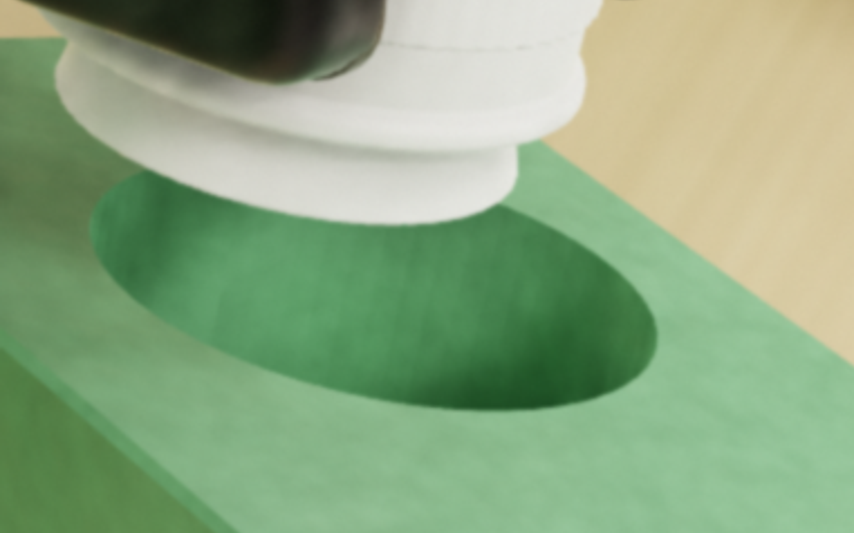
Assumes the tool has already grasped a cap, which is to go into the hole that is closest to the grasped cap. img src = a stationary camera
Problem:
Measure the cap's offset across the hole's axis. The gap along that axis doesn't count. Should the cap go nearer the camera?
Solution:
No
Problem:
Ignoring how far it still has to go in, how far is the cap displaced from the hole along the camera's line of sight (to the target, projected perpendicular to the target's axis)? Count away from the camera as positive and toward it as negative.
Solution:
-7.2 mm
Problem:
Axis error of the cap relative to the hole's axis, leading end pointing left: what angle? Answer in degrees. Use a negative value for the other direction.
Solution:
0
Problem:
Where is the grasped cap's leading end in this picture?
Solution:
(291, 124)
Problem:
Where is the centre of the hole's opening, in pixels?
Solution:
(382, 277)
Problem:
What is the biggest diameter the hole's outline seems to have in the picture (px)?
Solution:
578 px
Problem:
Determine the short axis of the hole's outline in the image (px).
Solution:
226 px
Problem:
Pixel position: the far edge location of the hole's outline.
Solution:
(400, 173)
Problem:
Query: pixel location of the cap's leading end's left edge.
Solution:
(56, 69)
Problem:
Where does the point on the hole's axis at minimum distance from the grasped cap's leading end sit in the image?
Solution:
(418, 107)
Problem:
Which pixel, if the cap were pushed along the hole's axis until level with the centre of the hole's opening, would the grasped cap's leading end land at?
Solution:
(255, 300)
